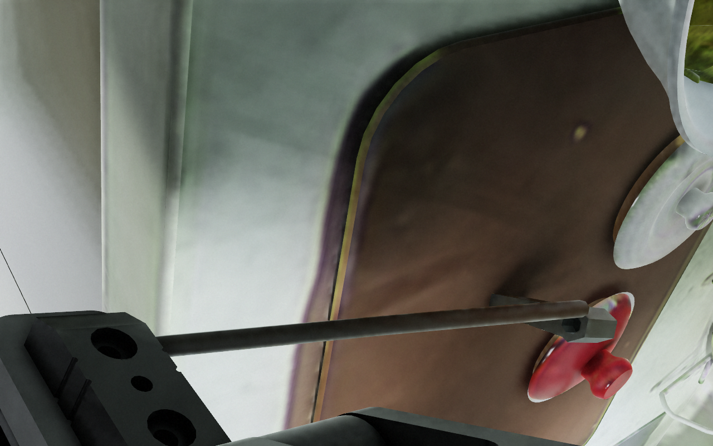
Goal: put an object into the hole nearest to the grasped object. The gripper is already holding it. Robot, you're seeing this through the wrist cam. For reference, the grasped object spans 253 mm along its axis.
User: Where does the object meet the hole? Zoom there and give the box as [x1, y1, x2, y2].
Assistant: [520, 280, 620, 380]
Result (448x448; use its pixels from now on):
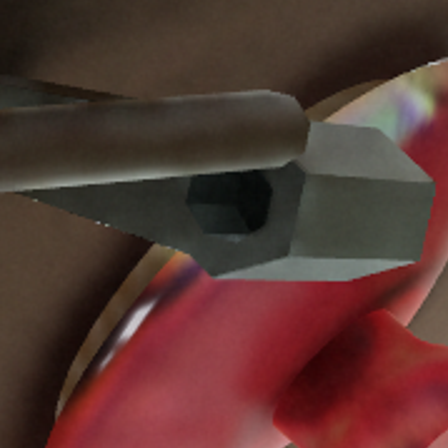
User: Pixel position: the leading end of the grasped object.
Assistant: (282,127)
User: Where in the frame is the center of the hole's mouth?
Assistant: (228,196)
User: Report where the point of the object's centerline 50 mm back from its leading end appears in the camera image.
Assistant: (17,152)
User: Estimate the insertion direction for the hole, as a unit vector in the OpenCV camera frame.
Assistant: [0.64, 0.13, 0.76]
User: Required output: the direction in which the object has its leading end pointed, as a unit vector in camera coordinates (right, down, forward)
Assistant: [0.63, 0.05, 0.78]
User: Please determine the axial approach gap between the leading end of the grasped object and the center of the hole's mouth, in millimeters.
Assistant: 1.3 mm
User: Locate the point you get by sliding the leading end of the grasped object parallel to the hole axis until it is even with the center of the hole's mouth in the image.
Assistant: (288,128)
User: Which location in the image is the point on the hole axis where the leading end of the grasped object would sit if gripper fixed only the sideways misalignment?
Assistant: (222,196)
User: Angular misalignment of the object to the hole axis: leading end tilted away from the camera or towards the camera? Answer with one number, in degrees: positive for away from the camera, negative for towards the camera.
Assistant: 0.9
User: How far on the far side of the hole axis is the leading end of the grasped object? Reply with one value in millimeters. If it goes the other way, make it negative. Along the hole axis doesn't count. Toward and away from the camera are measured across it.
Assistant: -5.0
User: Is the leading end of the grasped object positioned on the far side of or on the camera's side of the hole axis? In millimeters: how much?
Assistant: camera's side, 5.0 mm
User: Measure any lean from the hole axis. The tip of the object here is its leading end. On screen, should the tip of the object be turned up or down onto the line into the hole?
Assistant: down
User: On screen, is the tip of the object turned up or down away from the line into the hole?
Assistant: up
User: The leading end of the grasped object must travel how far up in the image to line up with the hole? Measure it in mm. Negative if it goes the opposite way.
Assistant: -6.3
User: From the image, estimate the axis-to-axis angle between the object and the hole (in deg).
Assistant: 4.5 deg
